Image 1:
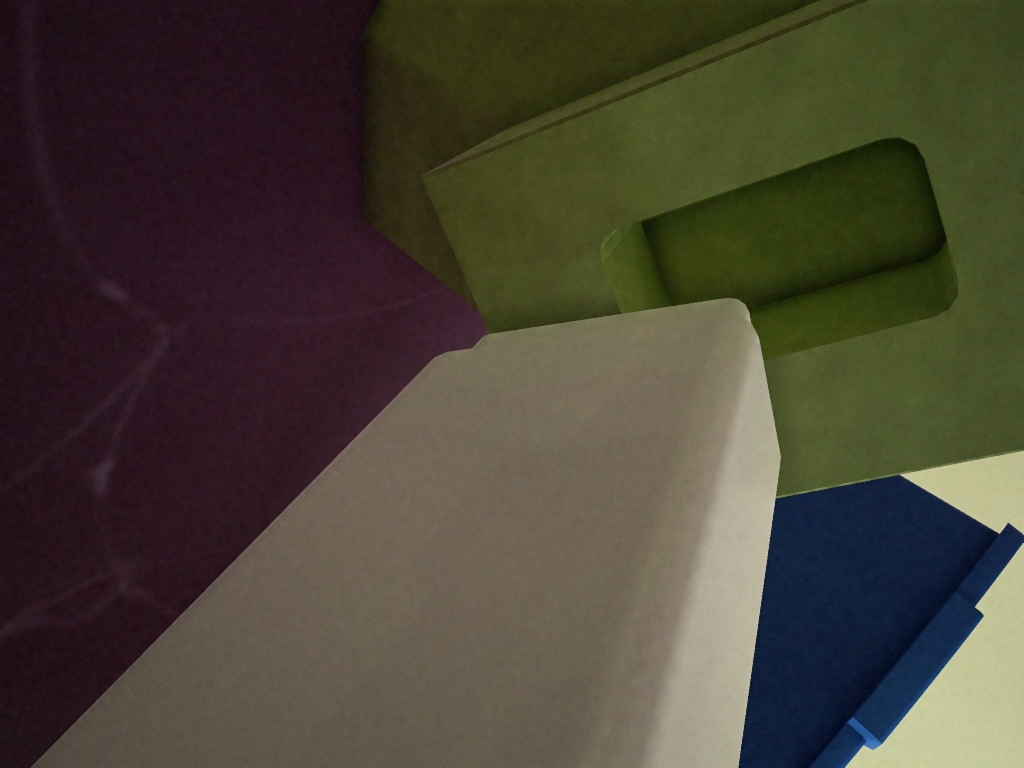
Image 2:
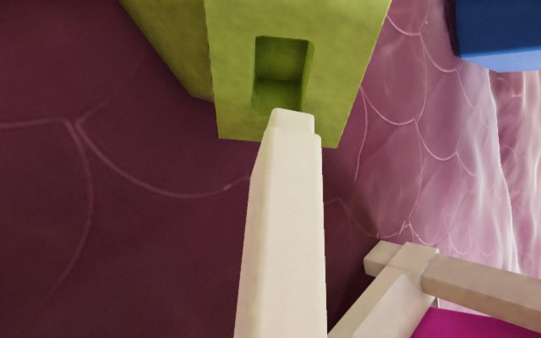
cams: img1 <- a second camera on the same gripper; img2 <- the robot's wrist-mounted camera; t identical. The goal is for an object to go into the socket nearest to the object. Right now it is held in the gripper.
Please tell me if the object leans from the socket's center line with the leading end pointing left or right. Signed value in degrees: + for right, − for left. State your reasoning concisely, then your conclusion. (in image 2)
Leading end at [283, 138]
50 mm back along its center line: [278, 256]
If it were straight, that would be at [277, 257]
The difference has a component of 0.8 px right
At about 3.03 px/mm, that's 0.8 / 3.03 = 0.3 mm
Its rear end leans asin(0.3 / 50) = 0° that way
Final answer: 0

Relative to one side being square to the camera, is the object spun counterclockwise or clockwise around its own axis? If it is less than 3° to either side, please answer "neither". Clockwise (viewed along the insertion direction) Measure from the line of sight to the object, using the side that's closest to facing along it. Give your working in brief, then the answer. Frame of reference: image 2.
Across its leading end, its midline runs from [264, 135] to [302, 142]
Square to the camera, that would run from [264, 137] to [303, 139]
So it's rolled about 12° clockwise
Final answer: clockwise

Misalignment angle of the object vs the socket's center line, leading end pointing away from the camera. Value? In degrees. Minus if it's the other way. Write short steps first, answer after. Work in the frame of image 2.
If it were straight, the object would be seen about 52° from end-on
It's seen about 51° from end-on
Its rear end leans 52 - 51 = 1° closer to the camera, so its leading end points farther from the camera
Final answer: +1

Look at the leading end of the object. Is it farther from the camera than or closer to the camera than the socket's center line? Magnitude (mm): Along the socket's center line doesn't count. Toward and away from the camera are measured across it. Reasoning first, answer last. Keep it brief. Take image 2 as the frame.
Image 2: leading end at [283, 138], socket at [278, 82]
Image 1: leading end at [617, 379], socket at [770, 271]
Let g be the gap along the axis, d the offset away from image 2's camera, and s the offset to the right in image 2
s ≈ 3.3 mm
In image 2 it looks 22.4 mm out along the axis: 0.68 g + 0.73 d - 0.01 s = 22.4
In image 1 it looks -13.5 mm across the axis (right is positive): -0.81 d + 0.59 s = -13.5
Solving: g = 12.5 mm, d = 19.1 mm
Final answer: 19.1 mm farther

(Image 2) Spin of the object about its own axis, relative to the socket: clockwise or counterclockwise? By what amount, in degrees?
8° clockwise

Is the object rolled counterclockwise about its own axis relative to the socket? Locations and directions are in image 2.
no
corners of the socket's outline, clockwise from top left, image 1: [591, 237], [915, 127], [966, 308], [650, 389]
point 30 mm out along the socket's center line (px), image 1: [740, 366]
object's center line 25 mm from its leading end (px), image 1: [564, 479]
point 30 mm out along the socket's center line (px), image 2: [274, 144]
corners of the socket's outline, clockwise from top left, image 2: [250, 34], [316, 40], [300, 118], [249, 114]
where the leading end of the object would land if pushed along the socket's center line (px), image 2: [285, 116]
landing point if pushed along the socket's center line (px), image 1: [638, 342]

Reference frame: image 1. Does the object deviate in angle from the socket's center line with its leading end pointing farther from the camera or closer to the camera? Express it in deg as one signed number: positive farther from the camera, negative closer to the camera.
+1

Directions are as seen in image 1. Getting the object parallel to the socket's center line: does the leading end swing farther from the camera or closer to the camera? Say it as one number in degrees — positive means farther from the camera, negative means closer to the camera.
-1
